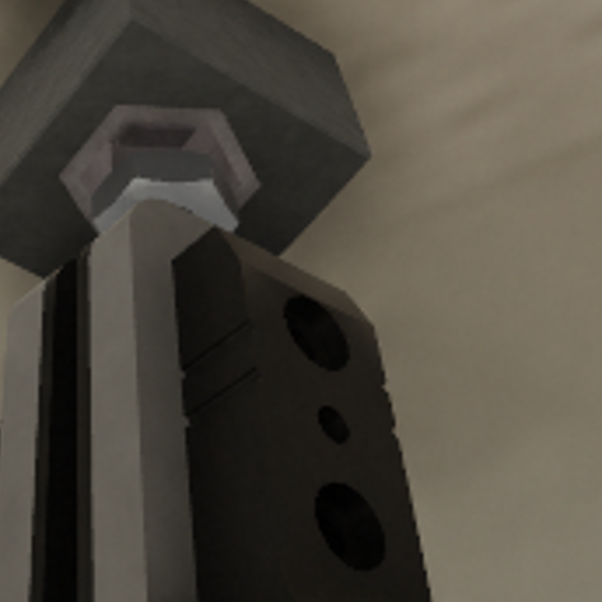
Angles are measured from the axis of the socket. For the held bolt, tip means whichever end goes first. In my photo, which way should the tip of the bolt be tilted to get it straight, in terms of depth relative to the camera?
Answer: Away from the camera
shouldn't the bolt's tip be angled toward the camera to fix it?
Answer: no
